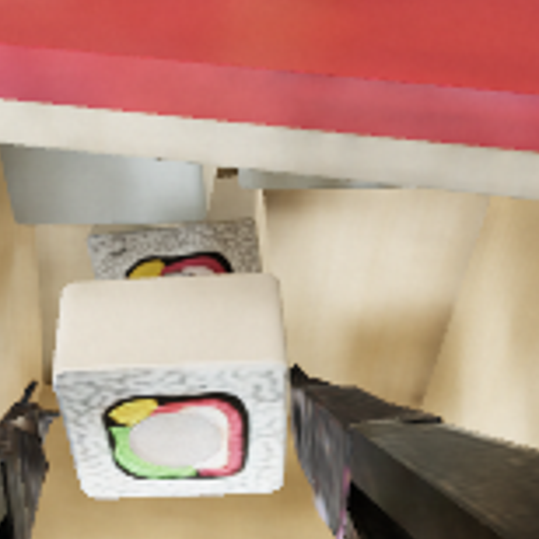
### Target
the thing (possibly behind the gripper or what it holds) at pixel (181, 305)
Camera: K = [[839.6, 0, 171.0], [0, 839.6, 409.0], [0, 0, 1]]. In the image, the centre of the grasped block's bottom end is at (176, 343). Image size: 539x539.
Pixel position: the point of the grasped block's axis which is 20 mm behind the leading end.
(176, 432)

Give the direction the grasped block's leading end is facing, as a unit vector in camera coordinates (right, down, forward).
[0.00, -0.81, 0.59]

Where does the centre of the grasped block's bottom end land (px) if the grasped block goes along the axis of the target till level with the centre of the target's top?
(191, 267)

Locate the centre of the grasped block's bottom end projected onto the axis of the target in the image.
(165, 383)

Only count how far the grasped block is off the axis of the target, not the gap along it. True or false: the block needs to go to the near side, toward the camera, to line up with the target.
False

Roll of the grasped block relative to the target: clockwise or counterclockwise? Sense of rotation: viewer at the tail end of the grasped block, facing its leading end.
Clockwise

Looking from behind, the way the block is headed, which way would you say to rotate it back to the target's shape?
Counterclockwise.

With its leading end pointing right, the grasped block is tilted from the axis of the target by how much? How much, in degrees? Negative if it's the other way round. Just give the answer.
-9

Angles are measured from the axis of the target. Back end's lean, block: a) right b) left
a

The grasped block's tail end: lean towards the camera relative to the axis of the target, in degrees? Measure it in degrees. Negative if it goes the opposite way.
-12
